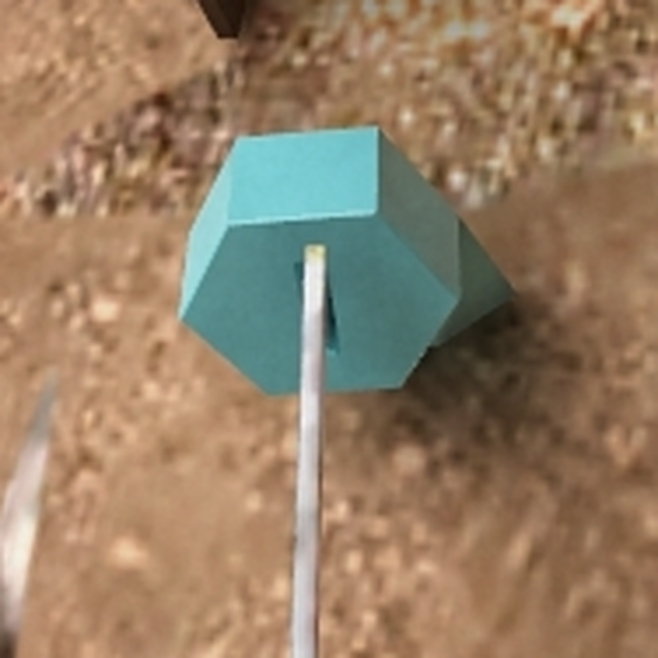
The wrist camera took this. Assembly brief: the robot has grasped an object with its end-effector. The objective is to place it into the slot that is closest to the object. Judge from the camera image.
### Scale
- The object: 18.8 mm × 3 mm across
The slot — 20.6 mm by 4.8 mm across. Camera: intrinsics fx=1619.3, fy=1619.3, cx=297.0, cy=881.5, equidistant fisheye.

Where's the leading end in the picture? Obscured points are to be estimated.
(315, 293)
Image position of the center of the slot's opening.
(318, 309)
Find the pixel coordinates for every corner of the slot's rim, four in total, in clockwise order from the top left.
(293, 262), (325, 259), (341, 355), (311, 357)
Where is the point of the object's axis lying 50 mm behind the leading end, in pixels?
(308, 554)
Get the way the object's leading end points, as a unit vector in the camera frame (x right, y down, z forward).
[0.03, -0.88, 0.47]
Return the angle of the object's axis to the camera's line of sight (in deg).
41°
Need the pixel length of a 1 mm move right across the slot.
6.5
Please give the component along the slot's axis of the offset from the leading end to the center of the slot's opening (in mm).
8 mm
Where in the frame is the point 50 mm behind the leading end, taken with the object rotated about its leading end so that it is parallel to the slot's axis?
(301, 561)
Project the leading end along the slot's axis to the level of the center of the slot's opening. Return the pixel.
(317, 255)
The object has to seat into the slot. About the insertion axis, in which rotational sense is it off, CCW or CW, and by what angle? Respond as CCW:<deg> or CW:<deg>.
CW:7
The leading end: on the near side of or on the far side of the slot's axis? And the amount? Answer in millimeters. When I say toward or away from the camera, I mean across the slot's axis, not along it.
near side, 11 mm
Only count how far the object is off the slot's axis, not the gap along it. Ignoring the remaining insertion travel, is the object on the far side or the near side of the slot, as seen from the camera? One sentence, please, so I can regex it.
It is on the near side.
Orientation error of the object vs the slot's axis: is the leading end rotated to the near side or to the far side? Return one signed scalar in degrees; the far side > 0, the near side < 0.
2
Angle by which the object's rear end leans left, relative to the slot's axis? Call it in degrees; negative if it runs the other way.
-1
